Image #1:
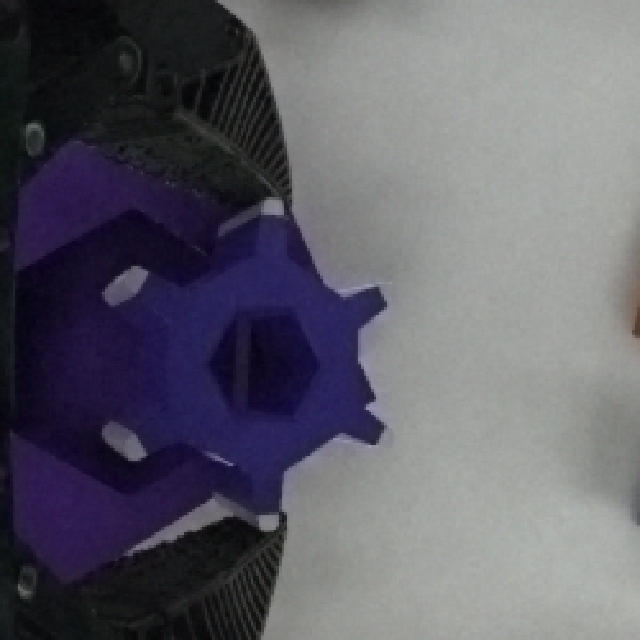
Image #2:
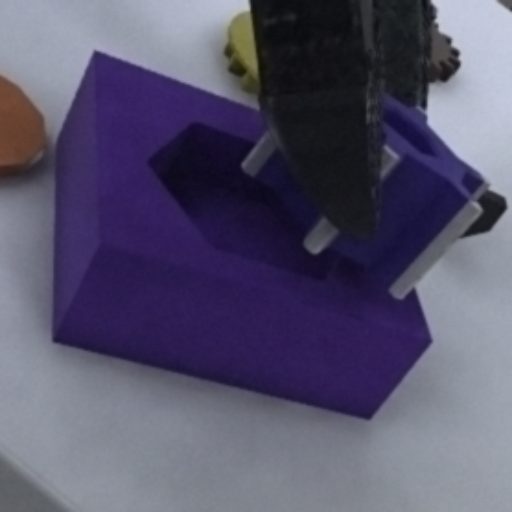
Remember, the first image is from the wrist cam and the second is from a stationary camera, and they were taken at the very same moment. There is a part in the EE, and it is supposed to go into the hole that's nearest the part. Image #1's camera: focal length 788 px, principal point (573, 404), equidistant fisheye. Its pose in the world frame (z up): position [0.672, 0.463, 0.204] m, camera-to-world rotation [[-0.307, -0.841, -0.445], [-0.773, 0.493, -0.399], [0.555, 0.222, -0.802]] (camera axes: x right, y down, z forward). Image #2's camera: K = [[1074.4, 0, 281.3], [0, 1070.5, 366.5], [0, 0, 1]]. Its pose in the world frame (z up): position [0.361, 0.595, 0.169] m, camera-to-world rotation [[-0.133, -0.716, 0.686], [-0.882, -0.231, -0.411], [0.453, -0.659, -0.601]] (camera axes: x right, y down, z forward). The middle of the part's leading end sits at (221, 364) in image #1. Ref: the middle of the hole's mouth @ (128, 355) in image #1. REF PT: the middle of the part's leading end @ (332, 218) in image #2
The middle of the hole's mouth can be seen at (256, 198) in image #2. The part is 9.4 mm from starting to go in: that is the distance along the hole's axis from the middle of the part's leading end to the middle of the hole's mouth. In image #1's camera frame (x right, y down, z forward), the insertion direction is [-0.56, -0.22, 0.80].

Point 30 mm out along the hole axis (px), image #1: (133, 378)
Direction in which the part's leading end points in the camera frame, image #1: [-0.66, -0.05, 0.75]
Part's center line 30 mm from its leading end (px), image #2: (393, 146)
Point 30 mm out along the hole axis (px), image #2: (300, 123)
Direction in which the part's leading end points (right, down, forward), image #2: [-0.59, 0.67, 0.45]
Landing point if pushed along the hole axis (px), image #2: (318, 240)
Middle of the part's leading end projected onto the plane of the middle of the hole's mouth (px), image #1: (216, 357)
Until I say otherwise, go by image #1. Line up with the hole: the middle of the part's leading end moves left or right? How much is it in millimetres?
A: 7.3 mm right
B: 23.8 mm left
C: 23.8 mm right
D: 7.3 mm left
B
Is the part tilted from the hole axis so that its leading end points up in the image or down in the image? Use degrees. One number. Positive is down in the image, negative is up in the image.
9
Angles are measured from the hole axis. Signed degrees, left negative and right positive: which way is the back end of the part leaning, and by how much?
+8°
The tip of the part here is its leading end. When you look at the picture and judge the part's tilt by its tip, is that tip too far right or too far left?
The tip is too far left.
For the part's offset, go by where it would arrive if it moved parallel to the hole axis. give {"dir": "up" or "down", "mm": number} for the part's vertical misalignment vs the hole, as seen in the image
{"dir": "down", "mm": 3.8}
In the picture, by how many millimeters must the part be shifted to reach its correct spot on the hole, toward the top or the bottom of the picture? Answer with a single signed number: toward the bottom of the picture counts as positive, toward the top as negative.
-3.8 mm
